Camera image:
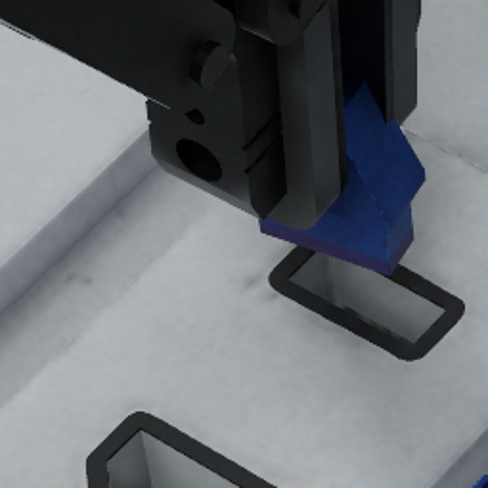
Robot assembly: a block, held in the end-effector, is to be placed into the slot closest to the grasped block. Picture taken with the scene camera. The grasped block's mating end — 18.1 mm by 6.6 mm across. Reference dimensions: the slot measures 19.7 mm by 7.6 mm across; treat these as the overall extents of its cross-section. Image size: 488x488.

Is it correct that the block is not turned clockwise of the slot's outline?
Yes
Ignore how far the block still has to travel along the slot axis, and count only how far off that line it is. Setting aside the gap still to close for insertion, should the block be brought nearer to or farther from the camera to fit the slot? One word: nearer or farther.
nearer
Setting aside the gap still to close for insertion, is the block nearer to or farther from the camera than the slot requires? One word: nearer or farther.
farther
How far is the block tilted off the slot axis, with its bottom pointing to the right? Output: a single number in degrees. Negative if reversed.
0.6
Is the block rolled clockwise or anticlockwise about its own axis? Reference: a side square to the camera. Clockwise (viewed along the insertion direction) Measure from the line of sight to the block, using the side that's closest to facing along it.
Clockwise
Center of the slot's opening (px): (366, 293)
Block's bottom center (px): (337, 236)
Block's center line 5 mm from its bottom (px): (333, 209)
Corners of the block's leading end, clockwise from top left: (284, 196), (414, 239), (390, 277), (260, 233)
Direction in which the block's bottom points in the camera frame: [0.09, 0.65, 0.76]
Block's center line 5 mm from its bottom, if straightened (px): (333, 208)
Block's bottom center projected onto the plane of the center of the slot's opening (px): (343, 285)
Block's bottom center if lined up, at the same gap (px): (360, 244)
